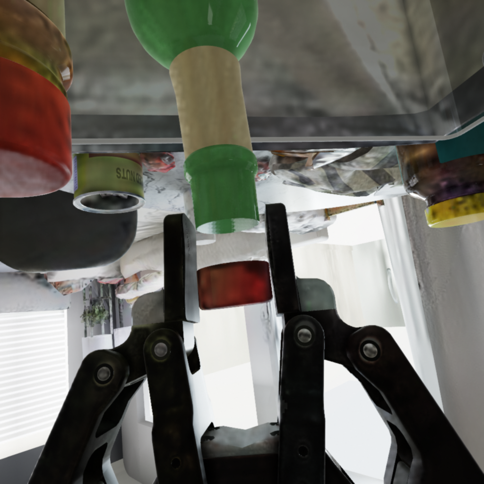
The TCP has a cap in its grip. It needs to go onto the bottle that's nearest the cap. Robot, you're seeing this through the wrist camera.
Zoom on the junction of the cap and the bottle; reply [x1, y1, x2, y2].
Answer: [160, 210, 290, 340]
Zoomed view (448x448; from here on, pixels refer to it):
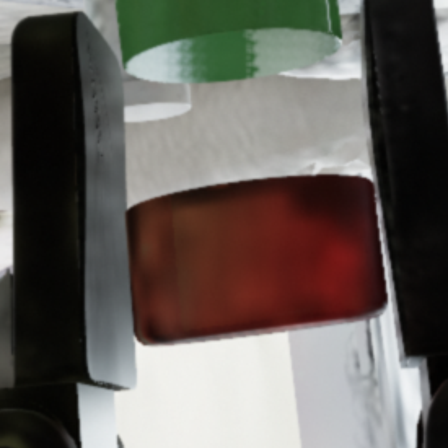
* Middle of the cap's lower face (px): (249, 198)
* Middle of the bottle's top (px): (234, 58)
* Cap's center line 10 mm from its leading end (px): (262, 301)
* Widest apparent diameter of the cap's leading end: 249 px
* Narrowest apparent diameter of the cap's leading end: 35 px
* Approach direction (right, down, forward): [-0.12, -0.98, 0.18]
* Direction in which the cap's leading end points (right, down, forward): [-0.12, -0.97, 0.21]
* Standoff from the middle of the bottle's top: 13 mm
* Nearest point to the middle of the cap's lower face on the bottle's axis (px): (249, 193)
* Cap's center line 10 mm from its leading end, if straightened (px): (261, 301)
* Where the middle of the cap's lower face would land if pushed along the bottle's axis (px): (234, 67)

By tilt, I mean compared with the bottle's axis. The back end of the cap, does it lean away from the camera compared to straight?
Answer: No

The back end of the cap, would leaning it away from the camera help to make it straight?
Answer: Yes

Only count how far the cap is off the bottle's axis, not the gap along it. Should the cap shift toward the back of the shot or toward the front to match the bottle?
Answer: Toward the front

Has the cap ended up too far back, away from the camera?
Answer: Yes
